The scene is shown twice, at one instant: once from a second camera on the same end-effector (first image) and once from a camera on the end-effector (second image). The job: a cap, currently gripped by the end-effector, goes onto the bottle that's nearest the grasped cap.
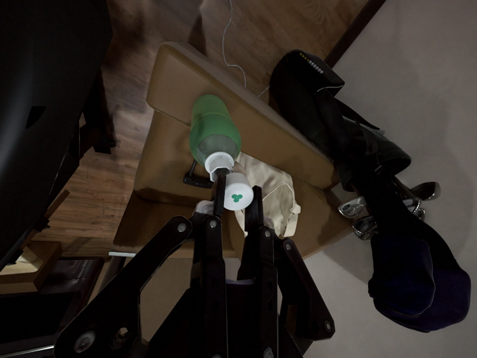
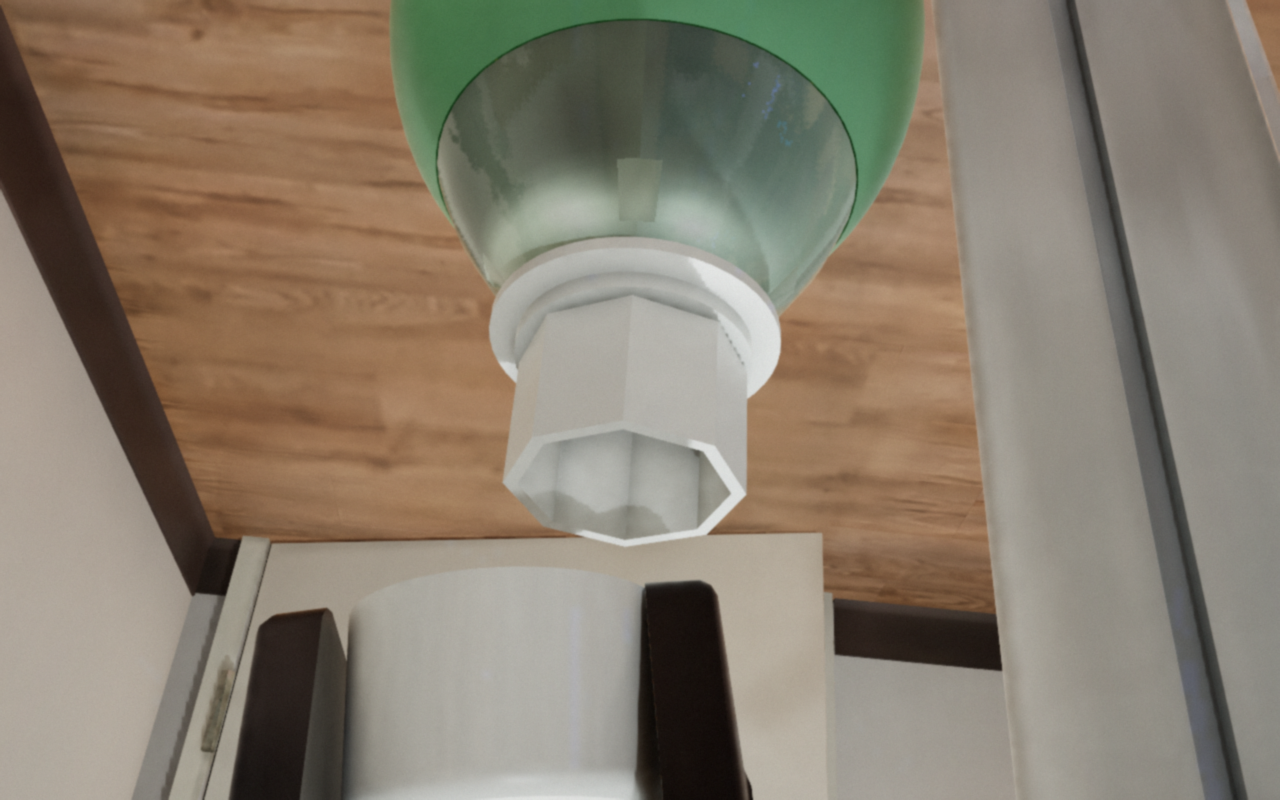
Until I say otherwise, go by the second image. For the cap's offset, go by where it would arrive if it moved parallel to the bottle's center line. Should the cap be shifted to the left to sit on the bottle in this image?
No

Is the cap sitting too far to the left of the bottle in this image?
Yes

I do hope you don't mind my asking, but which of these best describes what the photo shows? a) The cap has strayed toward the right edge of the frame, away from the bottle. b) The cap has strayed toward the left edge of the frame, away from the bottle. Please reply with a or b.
b

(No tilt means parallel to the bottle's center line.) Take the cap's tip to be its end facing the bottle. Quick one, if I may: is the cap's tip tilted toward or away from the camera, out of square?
Toward

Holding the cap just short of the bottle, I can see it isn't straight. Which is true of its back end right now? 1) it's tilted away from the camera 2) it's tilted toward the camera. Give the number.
1

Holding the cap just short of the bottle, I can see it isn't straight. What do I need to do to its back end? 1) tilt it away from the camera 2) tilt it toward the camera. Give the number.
2

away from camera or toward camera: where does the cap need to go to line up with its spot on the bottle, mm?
toward camera, 3.0 mm

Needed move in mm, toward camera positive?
3.0 mm

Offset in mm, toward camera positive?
-3.0 mm

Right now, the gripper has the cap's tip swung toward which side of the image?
Left

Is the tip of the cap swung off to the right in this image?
No.
